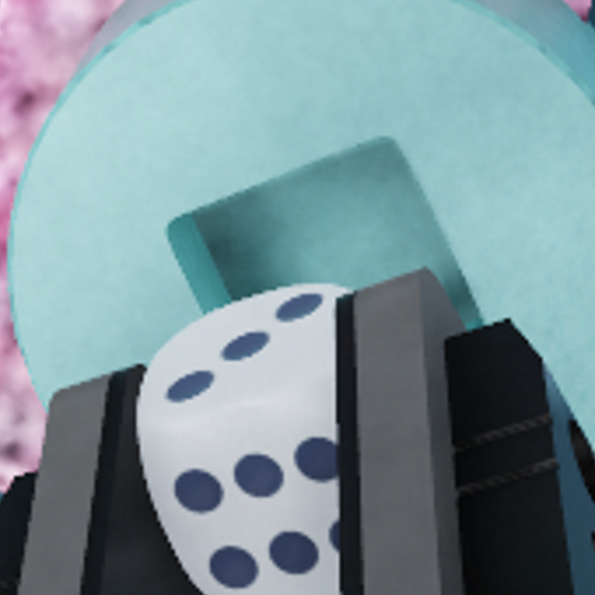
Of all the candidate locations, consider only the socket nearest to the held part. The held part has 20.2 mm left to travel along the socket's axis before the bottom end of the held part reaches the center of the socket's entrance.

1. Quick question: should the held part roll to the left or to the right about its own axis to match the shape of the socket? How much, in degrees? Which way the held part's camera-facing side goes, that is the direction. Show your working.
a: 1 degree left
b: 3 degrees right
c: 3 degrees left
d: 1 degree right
Across its leading end, its midline runs from [198, 413] to [406, 354]
Matched to the socket, that would run from [201, 419] to [403, 348]
So it's rolled about 3° to the right
Final answer: c
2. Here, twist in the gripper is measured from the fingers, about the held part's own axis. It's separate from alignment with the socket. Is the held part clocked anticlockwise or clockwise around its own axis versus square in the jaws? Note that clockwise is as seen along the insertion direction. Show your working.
Across its leading end, its midline runs from [198, 413] to [406, 354]
Square in the fingers, that would run from [200, 417] to [404, 350]
So it's rolled about 2° clockwise
Final answer: Clockwise
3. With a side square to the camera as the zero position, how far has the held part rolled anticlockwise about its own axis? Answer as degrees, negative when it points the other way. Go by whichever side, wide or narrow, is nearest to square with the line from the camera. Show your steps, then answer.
Across its leading end, its midline runs from [198, 413] to [406, 354]
Square to the camera, that would run from [191, 361] to [412, 407]
So it's rolled about 31° anticlockwise
Final answer: 31
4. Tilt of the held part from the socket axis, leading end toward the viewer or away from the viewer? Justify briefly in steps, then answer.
Leading end at [301, 384]
10 mm back along its center line: [289, 453]
If it were straight, that would be at [290, 440]
The difference has a component of 13.5 px away from the viewer
At about 12.46 px/mm, that's 13.5 / 12.46 = 1.1 mm
Its rear end leans asin(1.1 / 10) = 6° that way, so its leading end points toward the viewer
Final answer: Toward
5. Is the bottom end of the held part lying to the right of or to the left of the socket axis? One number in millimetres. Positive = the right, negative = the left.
-0.9
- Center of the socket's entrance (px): [329, 290]
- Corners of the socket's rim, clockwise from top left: [158, 223], [394, 129], [503, 358], [266, 446]
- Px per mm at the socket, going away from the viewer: 10.8
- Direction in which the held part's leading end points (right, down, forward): [0.20, -0.28, 0.94]
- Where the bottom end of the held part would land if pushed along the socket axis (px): [318, 287]
